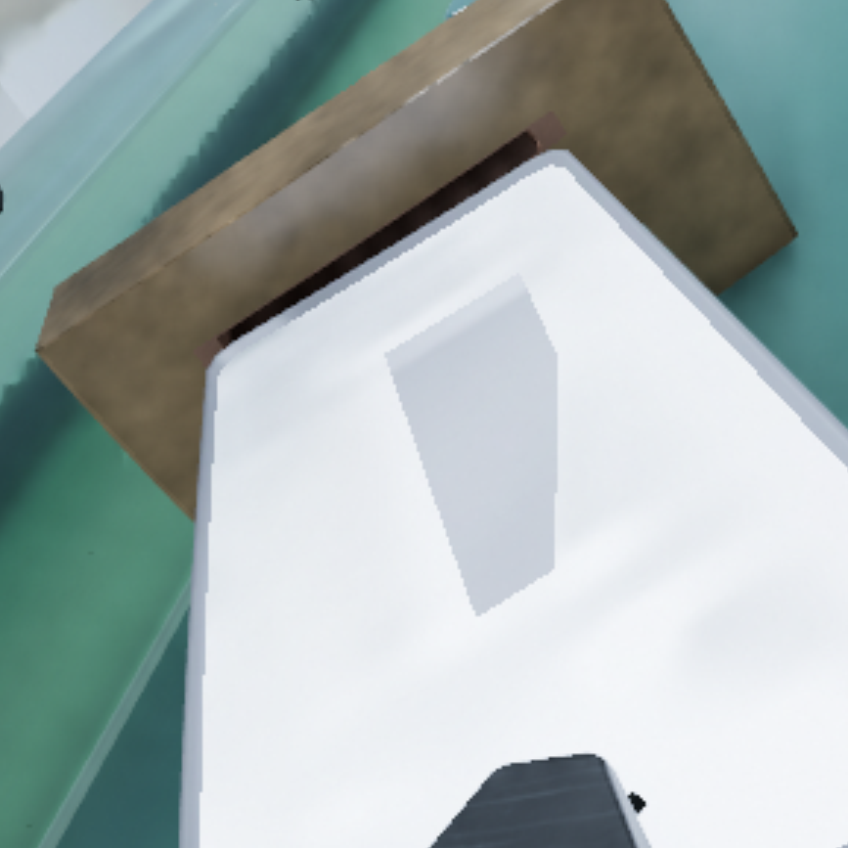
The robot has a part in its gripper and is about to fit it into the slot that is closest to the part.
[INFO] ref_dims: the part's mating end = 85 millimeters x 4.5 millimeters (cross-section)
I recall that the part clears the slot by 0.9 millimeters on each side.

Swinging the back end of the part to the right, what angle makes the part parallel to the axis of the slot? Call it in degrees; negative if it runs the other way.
1

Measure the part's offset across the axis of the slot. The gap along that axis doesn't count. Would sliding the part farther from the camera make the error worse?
No

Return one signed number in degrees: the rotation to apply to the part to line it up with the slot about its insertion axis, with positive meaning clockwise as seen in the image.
-2

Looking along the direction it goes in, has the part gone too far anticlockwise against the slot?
No

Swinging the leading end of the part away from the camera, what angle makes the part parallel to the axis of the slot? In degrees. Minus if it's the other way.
-3

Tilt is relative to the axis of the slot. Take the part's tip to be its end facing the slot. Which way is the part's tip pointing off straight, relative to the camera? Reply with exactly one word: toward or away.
away

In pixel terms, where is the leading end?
(387, 260)

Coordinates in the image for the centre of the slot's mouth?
(377, 246)

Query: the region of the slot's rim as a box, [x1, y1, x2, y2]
[215, 128, 543, 357]

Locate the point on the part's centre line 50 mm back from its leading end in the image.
(420, 366)

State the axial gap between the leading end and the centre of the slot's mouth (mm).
26.8 mm

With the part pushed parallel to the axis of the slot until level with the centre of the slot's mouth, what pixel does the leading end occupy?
(371, 212)
